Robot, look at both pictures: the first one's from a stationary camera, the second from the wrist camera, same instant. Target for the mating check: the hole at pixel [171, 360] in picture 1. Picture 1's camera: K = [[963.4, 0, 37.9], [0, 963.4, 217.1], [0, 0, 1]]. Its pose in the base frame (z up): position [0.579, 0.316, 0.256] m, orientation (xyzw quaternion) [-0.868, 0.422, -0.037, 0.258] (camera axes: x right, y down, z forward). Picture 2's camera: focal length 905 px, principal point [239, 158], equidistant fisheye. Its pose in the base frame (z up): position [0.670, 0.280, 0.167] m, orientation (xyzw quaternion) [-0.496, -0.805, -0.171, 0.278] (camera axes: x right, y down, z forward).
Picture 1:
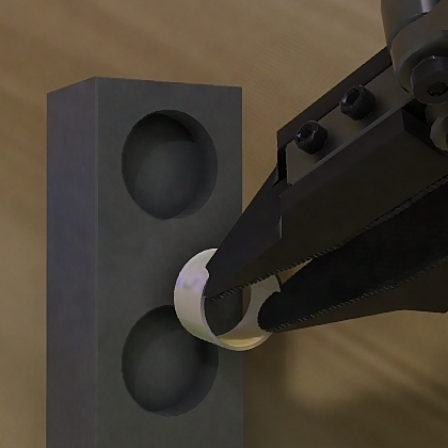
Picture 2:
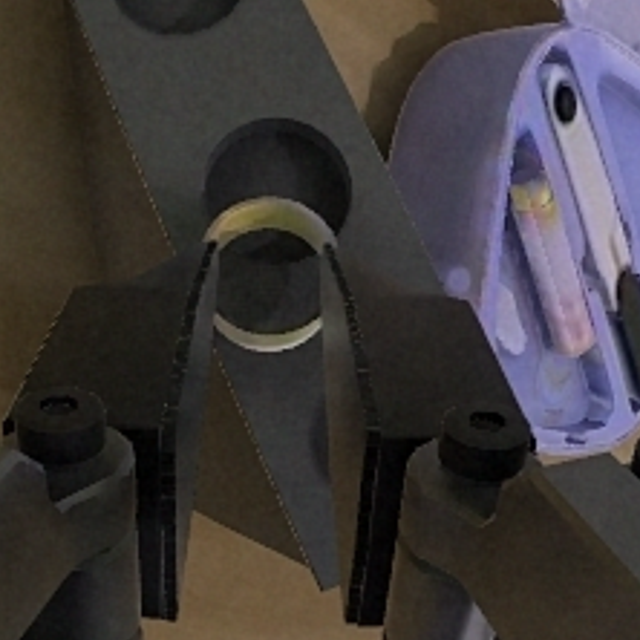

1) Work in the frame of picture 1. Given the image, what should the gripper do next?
Swing the held object's rear end 6° toward the top of the picture, pivoting on its leading end. Shift the held object 15 mm toward the bottom of the picture and 5 mm to the near side. Then guide it straight in.
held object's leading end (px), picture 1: [214, 294]
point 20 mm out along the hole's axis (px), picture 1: [223, 372]
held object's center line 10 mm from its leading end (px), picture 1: [240, 301]
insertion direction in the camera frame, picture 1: [-0.38, 0.02, 0.92]
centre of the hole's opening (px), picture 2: [276, 189]
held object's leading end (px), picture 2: [268, 285]
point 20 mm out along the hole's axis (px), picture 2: [281, 149]
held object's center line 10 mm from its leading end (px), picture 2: [269, 266]
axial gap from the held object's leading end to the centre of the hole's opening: 5 mm
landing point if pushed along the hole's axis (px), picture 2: [267, 291]
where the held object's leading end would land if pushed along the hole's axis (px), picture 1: [202, 293]
